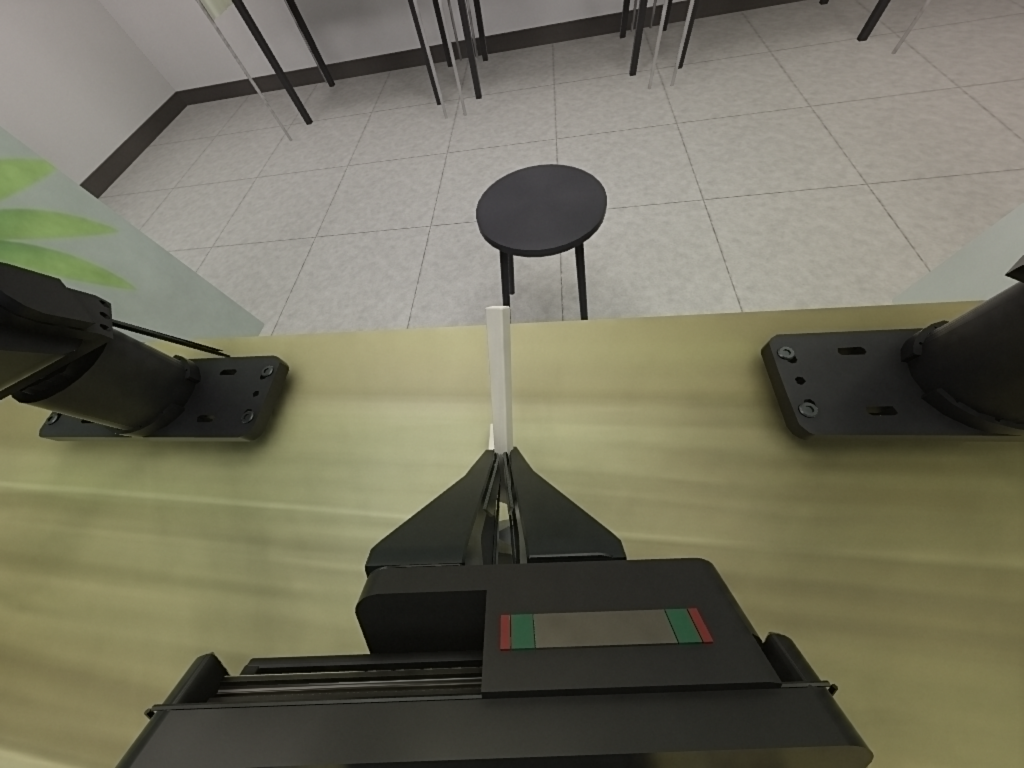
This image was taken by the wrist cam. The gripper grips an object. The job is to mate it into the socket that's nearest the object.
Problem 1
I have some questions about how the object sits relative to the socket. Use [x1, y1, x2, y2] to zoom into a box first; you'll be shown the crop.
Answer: [460, 470, 560, 570]
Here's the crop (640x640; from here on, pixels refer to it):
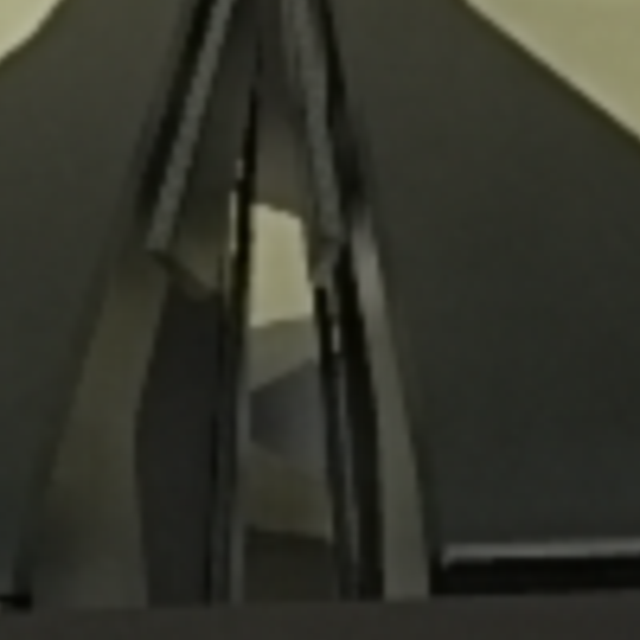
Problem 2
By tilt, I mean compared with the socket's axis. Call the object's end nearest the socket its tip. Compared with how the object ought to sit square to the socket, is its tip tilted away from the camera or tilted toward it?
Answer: Away from the camera
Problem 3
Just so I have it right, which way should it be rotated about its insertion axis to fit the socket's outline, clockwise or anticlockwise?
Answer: Clockwise
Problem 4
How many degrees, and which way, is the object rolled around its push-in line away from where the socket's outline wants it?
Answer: 19° counterclockwise.
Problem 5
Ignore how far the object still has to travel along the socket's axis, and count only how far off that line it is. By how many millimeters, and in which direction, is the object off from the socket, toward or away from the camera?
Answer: 10.8 mm away from the camera
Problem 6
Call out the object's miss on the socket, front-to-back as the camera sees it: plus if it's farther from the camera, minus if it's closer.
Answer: +10.8 mm
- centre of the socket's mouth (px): (332, 413)
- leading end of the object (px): (295, 189)
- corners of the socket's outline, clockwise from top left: (208, 414), (333, 346), (457, 413), (331, 489)
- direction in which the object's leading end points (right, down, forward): [0.03, 0.94, 0.33]
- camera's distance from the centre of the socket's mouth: 15.0 cm
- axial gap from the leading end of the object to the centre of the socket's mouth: 10.5 mm
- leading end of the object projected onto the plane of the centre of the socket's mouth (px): (301, 329)
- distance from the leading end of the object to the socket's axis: 11.0 mm
